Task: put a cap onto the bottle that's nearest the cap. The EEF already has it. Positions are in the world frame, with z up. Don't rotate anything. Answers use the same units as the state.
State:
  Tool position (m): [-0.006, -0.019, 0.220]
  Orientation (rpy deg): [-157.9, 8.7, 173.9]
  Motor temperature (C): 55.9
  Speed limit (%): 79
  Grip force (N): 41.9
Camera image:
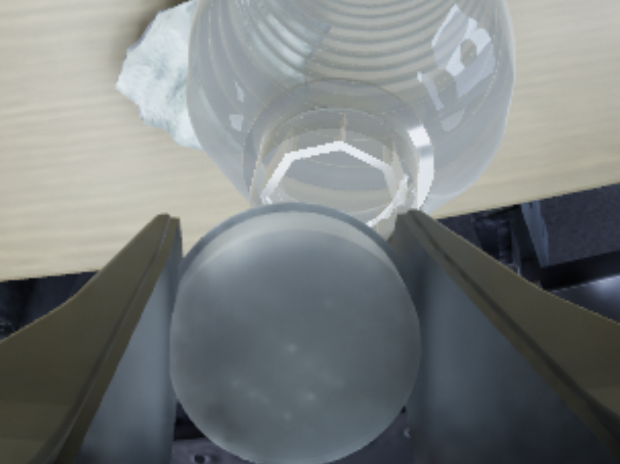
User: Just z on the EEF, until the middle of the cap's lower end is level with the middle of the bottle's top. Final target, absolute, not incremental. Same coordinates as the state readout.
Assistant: [-0.006, -0.019, 0.181]
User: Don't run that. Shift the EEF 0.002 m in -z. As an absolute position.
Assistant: [-0.006, -0.019, 0.218]
